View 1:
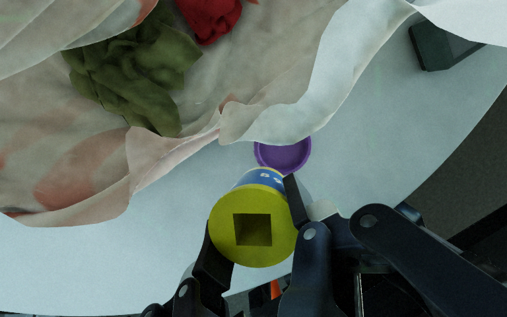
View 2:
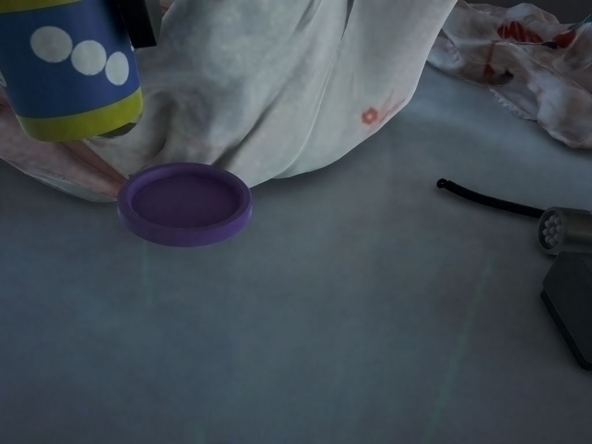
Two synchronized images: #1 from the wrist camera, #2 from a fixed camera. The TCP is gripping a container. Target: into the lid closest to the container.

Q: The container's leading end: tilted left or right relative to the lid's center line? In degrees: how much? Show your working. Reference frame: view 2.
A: Leading end at [86, 118]
30 mm back along its center line: [54, 24]
If it were straight, that would be at [75, 25]
The difference has a component of 22.4 px left
At about 3.64 px/mm, that's 22.4 / 3.64 = 6.2 mm
Its rear end leans asin(6.2 / 30) = 12° that way, so its leading end points right
Answer: 12° right
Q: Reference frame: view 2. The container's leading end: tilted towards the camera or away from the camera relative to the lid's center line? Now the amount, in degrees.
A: 6° towards
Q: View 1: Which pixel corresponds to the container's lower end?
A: [263, 190]
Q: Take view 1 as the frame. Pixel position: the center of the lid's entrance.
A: [283, 147]
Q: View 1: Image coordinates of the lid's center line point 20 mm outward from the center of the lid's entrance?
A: [289, 152]
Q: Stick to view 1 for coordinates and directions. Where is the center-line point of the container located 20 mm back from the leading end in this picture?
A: [260, 205]
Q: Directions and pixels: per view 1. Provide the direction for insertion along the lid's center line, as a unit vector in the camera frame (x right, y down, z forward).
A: [-0.09, -0.24, 0.97]
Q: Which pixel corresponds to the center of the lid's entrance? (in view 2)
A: [186, 193]
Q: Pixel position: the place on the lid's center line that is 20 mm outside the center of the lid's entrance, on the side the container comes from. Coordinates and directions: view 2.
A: [186, 148]
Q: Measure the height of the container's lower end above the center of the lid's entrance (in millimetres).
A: 32.5
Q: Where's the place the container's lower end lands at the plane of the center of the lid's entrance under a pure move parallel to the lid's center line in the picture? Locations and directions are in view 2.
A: [95, 199]
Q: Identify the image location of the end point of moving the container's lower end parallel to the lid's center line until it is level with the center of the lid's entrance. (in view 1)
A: [258, 176]
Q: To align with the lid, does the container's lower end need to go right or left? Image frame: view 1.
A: Right
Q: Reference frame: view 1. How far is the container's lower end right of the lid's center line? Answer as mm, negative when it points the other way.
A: -21.5
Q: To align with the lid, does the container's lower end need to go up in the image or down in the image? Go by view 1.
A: Up
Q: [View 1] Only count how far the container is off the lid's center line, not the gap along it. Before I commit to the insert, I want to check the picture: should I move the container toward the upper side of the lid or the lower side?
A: Move it toward the upper side in the picture.
